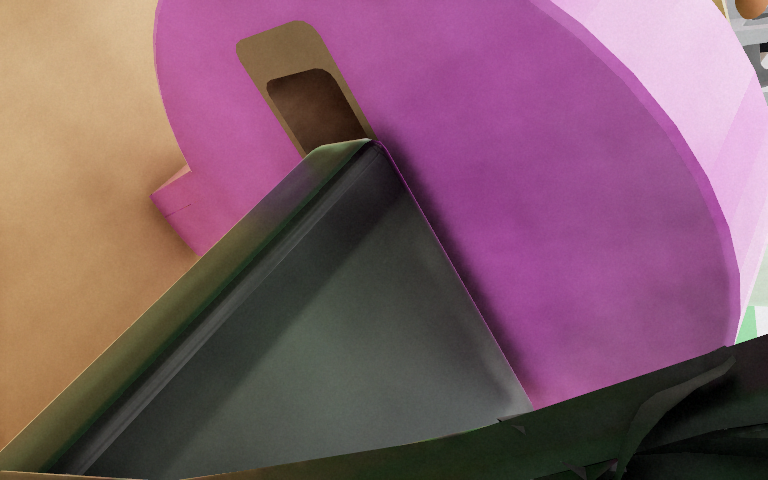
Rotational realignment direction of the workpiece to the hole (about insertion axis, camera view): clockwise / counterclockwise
clockwise
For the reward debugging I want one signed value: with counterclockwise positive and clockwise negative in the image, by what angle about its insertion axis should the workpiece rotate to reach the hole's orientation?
-1.9°
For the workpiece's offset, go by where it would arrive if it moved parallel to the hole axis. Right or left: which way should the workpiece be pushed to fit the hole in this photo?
It should be pushed to the left.
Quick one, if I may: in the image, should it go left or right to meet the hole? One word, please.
left
